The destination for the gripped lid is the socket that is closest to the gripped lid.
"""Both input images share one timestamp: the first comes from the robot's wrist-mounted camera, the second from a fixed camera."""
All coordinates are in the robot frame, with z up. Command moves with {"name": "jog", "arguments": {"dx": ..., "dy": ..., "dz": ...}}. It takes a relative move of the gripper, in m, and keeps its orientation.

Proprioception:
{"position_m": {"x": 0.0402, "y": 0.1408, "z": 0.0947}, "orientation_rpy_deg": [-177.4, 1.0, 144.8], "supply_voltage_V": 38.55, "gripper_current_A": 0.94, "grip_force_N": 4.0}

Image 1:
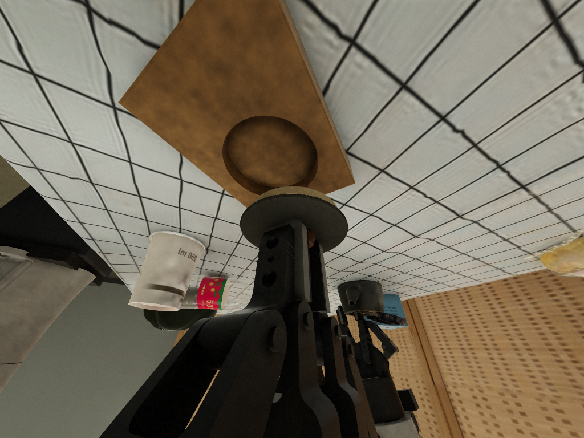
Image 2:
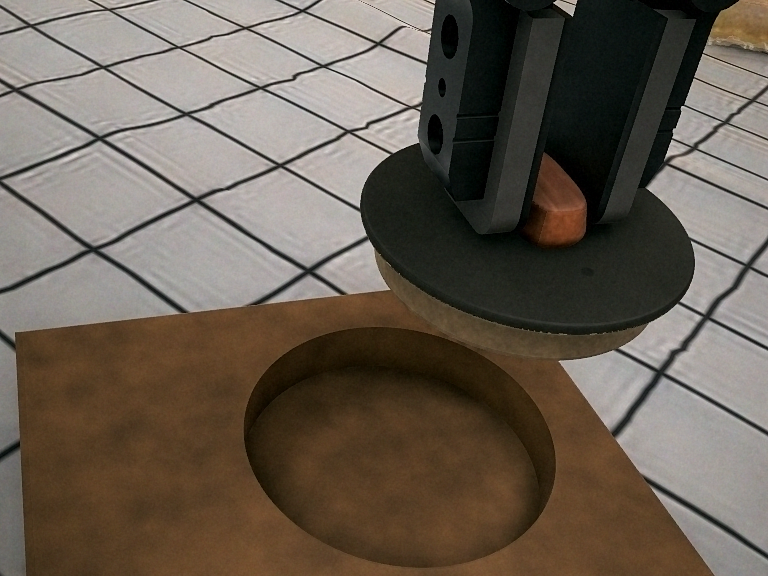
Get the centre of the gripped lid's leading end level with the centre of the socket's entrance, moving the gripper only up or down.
{"name": "jog", "arguments": {"dx": 0.0000, "dy": 0.0000, "dz": -0.0329}}
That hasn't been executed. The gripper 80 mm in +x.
{"name": "jog", "arguments": {"dx": 0.0800, "dy": 0.0000, "dz": 0.0000}}
